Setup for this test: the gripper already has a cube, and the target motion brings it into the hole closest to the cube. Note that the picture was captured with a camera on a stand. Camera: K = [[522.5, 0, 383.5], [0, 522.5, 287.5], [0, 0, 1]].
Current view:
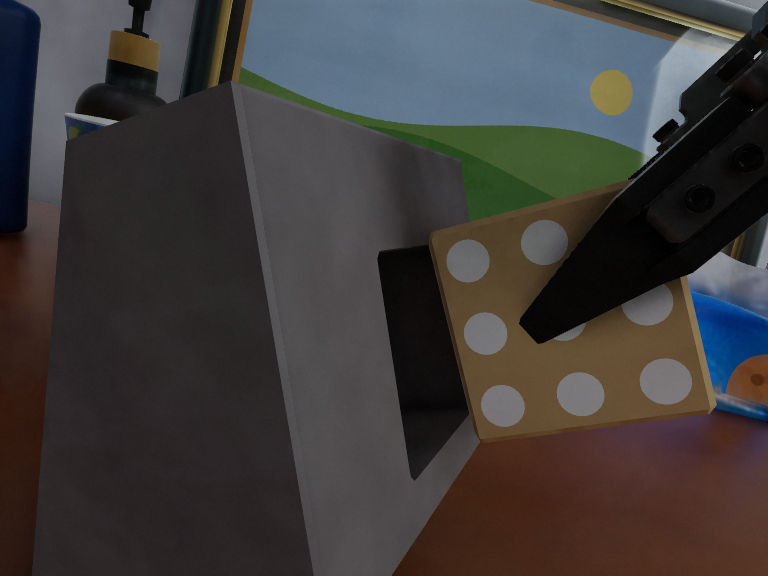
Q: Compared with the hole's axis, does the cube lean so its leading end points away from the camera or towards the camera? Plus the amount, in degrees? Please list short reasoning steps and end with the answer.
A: If it were straight, the cube would be seen about 73° from end-on
It's seen about 80° from end-on
Its back end leans 80 - 73 = 7° away from the camera, so its leading end points towards the camera
=> Towards, 7°
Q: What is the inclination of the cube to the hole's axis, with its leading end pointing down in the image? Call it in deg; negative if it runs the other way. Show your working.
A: Leading end at [465, 323]
10 mm back along its center line: [500, 316]
If it were straight, that would be at [499, 320]
The difference has a component of 4.2 px up in the image
At about 3.55 px/mm, that's 4.2 / 3.55 = 1.2 mm
Its back end leans asin(1.2 / 10) = 7° that way, so its leading end points down in the image
=> 7
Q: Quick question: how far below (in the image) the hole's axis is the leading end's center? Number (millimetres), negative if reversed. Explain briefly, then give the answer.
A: Leading end at [465, 323], hole at [434, 343]
Gap along the axis ≈ 5.5 mm
Pushed straight in, it lands at [447, 324]
Its miss has a component of 17.7 px up in the image
Scale that way ≈ 3.55 px/mm
Offset = 17.7 / 3.55 = 5.0 mm
=> -5.0
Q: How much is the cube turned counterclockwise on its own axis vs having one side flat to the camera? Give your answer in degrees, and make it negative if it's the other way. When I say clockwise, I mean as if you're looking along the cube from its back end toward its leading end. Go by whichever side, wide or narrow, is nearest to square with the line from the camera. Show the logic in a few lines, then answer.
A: Across its leading end, its midline runs from [444, 234] to [486, 411]
Square to the camera, that would run from [446, 235] to [485, 414]
So it's rolled about 7° counterclockwise
=> 7
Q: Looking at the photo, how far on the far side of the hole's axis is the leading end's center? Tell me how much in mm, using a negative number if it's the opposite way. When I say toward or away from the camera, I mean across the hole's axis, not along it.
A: 12.6
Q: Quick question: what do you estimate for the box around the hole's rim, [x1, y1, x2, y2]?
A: [375, 241, 474, 484]
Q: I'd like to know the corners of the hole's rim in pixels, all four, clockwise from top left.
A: [375, 251], [450, 241], [474, 407], [411, 484]
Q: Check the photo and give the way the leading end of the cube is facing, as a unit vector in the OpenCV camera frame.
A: [-0.92, 0.22, 0.31]
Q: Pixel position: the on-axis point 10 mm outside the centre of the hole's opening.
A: [469, 341]
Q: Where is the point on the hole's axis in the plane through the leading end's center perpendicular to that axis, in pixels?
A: [453, 342]
